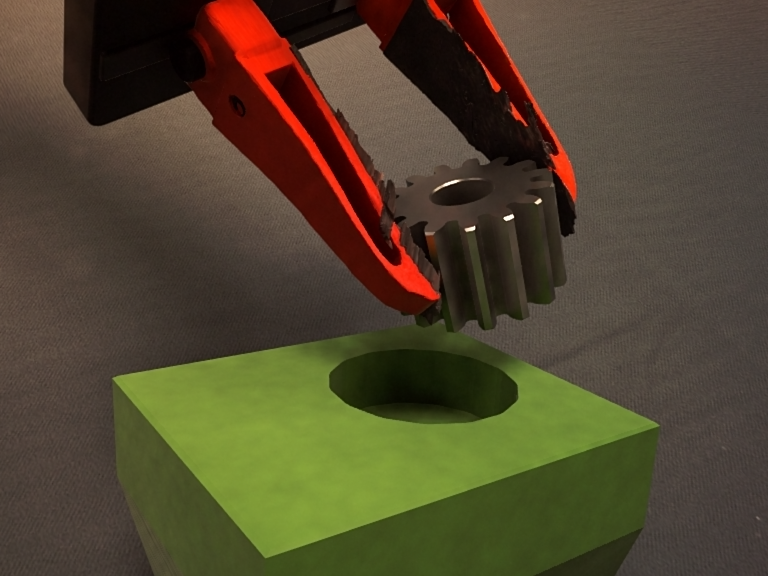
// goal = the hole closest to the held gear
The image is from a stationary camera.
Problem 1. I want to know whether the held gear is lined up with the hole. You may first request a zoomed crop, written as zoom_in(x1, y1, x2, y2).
zoom_in(250, 100, 650, 500)
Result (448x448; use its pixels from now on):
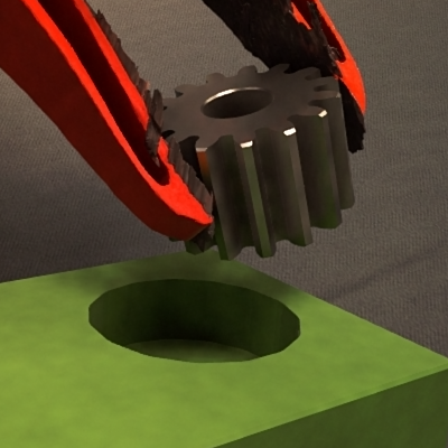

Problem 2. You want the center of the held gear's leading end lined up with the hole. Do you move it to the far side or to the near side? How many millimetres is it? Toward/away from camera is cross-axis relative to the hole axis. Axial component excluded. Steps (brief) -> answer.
Leading end at [257, 208], hole at [194, 316]
Gap along the axis ≈ 18.6 mm
Pushed straight in, it lands at [250, 287]
Its miss has a component of 33.9 px to the far side
Scale that way ≈ 1.68 px/mm
Offset = 33.9 / 1.68 = 20.2 mm
Answer: Near side, 20.2 mm

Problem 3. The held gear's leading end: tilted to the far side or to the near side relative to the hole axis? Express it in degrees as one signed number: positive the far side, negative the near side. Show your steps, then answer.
If it were straight, the held gear would be seen about 75° from end-on
It's seen about 61° from end-on
Its tail end leans 75 - 61 = 14° to the near side, so its leading end points to the far side
Answer: 14

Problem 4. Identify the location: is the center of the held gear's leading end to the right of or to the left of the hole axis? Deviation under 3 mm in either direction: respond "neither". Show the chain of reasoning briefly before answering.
Leading end at [257, 208], hole at [194, 316]
Gap along the axis ≈ 18.6 mm
Pushed straight in, it lands at [250, 287]
Its miss has a component of 54.3 px right
Scale that way ≈ 4.63 px/mm
Offset = 54.3 / 4.63 = 11.7 mm
Answer: Right

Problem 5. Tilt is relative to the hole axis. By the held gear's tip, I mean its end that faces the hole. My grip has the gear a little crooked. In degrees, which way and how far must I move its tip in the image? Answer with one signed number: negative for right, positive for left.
14°

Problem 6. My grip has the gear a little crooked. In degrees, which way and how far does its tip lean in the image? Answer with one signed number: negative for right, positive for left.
-14°
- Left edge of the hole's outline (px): [88, 307]
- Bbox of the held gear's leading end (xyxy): [164, 163, 354, 261]
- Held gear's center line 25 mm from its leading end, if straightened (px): [267, 95]
